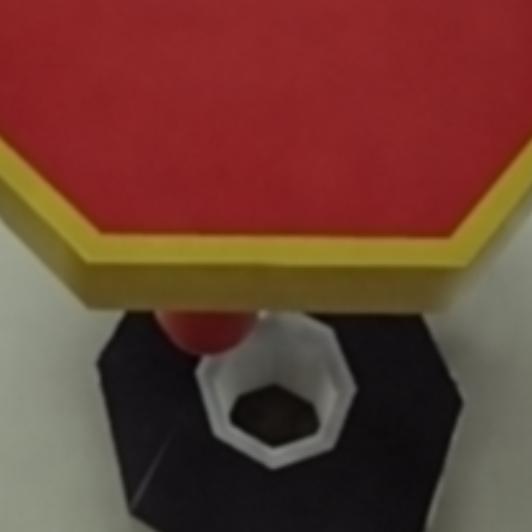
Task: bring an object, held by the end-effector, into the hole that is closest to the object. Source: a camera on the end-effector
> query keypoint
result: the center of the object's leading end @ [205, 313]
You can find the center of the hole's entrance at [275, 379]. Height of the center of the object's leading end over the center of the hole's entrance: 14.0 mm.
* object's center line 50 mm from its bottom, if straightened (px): [189, 49]
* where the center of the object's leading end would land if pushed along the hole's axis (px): [208, 366]
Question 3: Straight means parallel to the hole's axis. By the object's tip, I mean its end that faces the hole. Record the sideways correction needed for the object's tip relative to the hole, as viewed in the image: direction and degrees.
Right, 5°
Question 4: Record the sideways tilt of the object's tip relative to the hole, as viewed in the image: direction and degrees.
Left, 5°
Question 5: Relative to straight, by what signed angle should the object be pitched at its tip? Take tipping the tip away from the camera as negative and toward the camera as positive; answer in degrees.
-4°
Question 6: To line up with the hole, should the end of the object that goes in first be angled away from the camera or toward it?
away
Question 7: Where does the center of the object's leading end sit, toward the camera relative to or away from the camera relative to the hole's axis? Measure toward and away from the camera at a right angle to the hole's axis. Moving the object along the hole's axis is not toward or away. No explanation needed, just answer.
away
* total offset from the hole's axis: 8.7 mm
